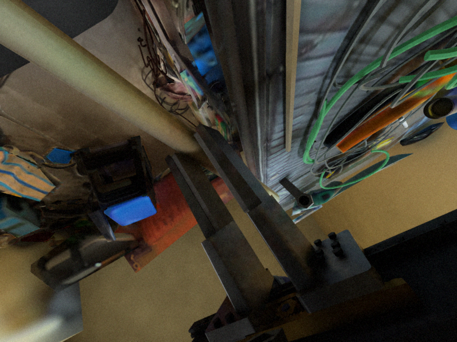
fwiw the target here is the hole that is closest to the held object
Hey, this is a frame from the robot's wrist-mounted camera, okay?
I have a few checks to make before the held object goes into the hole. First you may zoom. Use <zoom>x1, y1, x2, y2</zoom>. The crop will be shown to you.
<zoom>250, 150, 350, 250</zoom>
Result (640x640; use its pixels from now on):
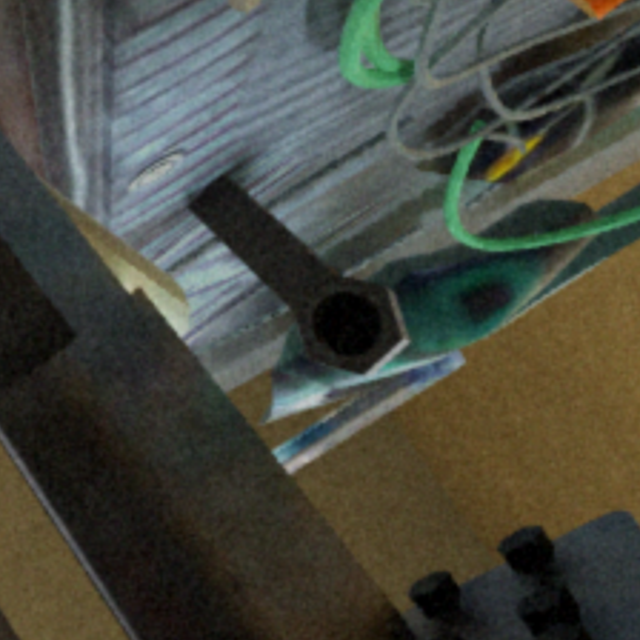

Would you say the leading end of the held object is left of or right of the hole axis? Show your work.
Leading end at [145, 319], hole at [346, 323]
Gap along the axis ≈ 135.1 mm
Pushed straight in, it lands at [288, 339]
Its miss has a component of 59.0 px left
Scale that way ≈ 4.27 px/mm
Offset = 59.0 / 4.27 = 13.8 mm
Answer: Left

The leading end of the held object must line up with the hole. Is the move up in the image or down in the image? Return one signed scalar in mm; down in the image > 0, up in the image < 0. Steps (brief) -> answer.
Leading end at [145, 319], hole at [346, 323]
Gap along the axis ≈ 135.1 mm
Pushed straight in, it lands at [288, 339]
Its miss has a component of 15.3 px down in the image
Scale that way ≈ 4.07 px/mm
Offset = 15.3 / 4.07 = 3.8 mm
Answer: -3.8

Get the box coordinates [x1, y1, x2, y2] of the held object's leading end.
[101, 273, 191, 367]

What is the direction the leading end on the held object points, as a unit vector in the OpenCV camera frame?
[0.63, 0.43, 0.65]

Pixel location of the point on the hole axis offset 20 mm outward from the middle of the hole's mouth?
[336, 320]

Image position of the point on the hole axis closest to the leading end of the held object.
[238, 291]
